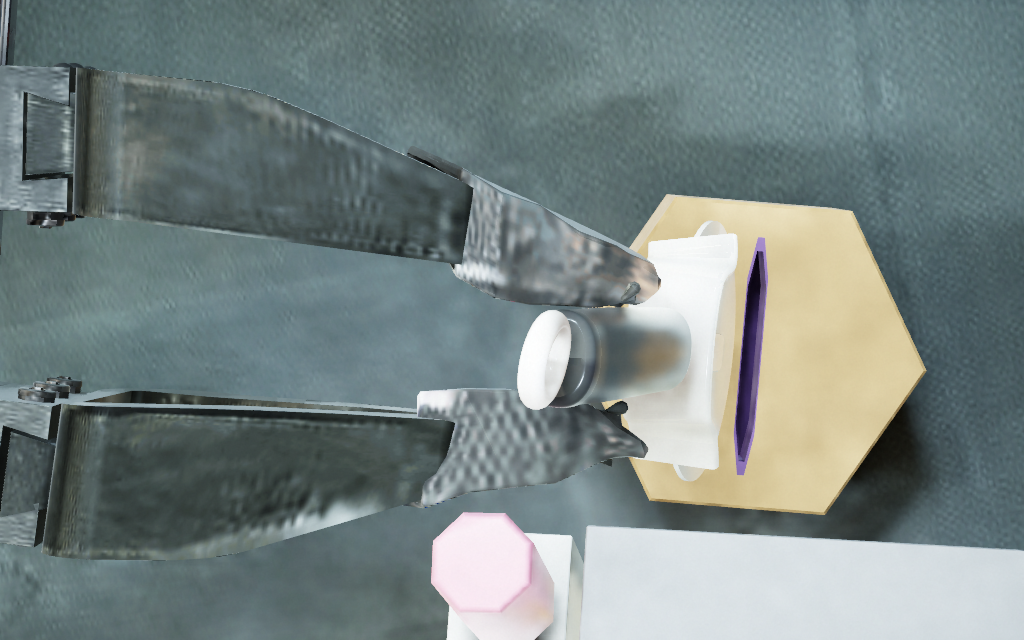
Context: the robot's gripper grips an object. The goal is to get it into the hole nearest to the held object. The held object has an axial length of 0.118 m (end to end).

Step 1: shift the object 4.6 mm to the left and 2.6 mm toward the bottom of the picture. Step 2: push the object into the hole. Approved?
Not yet. That move goes the wrong way. Tilt the object's rear end 17.3 deg to the right and 2.6 deg toward the bottom of the picture, pivoting on its leading end. Shift the object 4.6 mm to the right and 2.6 mm toward the bottom of the picture. Then push it straight in.
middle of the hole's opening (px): [750, 356]
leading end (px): [731, 347]
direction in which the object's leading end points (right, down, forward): [0.30, -0.01, 0.95]
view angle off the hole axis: 6.7 deg
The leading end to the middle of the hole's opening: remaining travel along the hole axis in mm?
Unclear when looking along the axis: probably 4 to 51 mm. A look from the side would settle it.
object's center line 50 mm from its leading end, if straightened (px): [758, 372]
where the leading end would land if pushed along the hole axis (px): [724, 341]
